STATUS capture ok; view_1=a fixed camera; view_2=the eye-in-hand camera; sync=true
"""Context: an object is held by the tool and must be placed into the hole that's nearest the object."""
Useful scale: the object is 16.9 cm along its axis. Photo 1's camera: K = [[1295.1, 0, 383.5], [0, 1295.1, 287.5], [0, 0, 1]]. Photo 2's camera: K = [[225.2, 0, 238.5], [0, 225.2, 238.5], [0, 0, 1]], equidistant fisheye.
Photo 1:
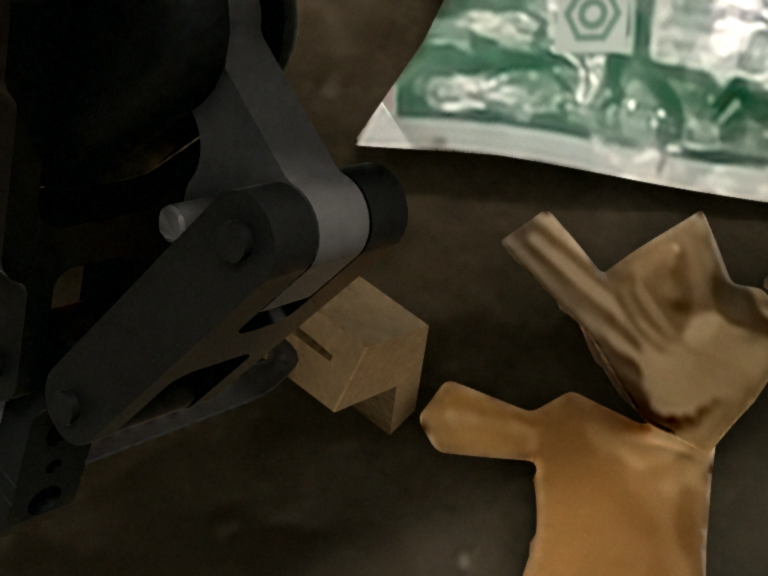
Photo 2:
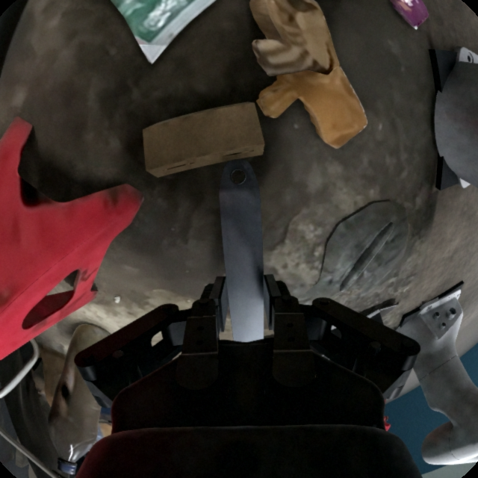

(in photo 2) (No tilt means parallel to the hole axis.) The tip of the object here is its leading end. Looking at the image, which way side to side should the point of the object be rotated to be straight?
Left
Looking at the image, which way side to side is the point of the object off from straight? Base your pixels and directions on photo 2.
Right
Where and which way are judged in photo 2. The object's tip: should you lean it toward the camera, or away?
away
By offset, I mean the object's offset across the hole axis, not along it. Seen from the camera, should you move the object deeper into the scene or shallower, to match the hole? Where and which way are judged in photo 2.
Shallower
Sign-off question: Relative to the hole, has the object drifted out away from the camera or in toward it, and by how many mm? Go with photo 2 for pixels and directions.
Out away from the camera, 2 mm
